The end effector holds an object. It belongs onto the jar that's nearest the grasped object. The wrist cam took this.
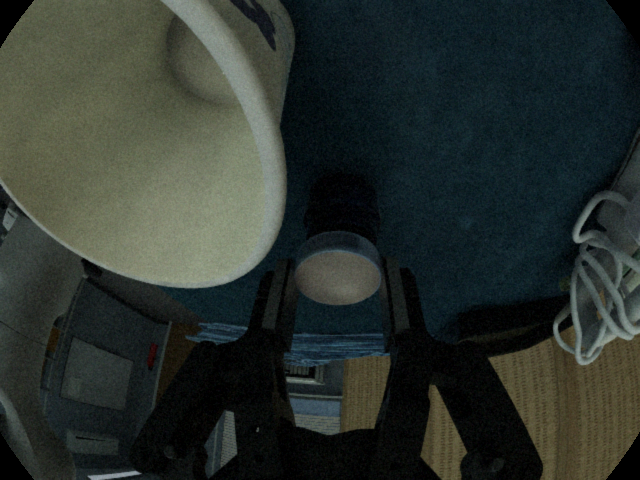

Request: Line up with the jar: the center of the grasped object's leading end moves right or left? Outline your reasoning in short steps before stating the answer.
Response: Leading end at (338, 262), jar at (341, 242)
Gap along the axis ≈ 11.4 mm
Pushed straight on, it lands at (338, 242)
Its miss has a component of 3.1 px left
Scale that way ≈ 1.97 px/mm
Offset = 3.1 / 1.97 = 1.6 mm
Final answer: right
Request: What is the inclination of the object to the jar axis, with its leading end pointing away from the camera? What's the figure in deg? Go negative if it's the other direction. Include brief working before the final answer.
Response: Leading end at (338, 262)
10 mm back along its center line: (337, 278)
If it were straight, that would be at (337, 280)
The difference has a component of 2.0 px closer to the camera
At about 0.96 px/mm, that's 2.0 / 0.96 = 2.1 mm
Its tail end leans asin(2.1 / 10) = 12° that way, so its leading end points farther from the camera
Final answer: 12
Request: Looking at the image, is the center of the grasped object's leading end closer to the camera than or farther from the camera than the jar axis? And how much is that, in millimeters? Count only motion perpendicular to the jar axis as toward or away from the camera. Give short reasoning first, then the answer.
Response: Leading end at (338, 262), jar at (341, 242)
Gap along the axis ≈ 11.4 mm
Pushed straight on, it lands at (338, 242)
Its miss has a component of 0.1 px farther from the camera
Scale that way ≈ 1.12 px/mm
Offset = 0.1 / 1.12 = 0.1 mm
Final answer: 0.1 mm farther
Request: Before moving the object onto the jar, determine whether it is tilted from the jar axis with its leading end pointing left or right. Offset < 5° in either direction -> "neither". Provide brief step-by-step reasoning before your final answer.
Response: Leading end at (338, 262)
10 mm back along its center line: (337, 278)
If it were straight, that would be at (337, 280)
The difference has a component of 0.3 px right
At about 2.17 px/mm, that's 0.3 / 2.17 = 0.1 mm
Its tail end leans asin(0.1 / 10) = 1° that way, so its leading end points left
Final answer: neither
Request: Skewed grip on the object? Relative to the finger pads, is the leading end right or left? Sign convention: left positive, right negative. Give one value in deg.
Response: 0
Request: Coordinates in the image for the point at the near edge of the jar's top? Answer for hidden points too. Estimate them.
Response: (342, 219)
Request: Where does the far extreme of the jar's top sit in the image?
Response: (341, 260)
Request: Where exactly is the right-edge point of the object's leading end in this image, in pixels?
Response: (379, 262)
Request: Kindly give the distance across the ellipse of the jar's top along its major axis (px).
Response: 71
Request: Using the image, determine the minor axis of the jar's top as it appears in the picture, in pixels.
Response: 40
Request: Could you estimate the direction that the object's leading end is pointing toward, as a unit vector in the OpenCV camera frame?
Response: [0.06, -0.68, 0.73]
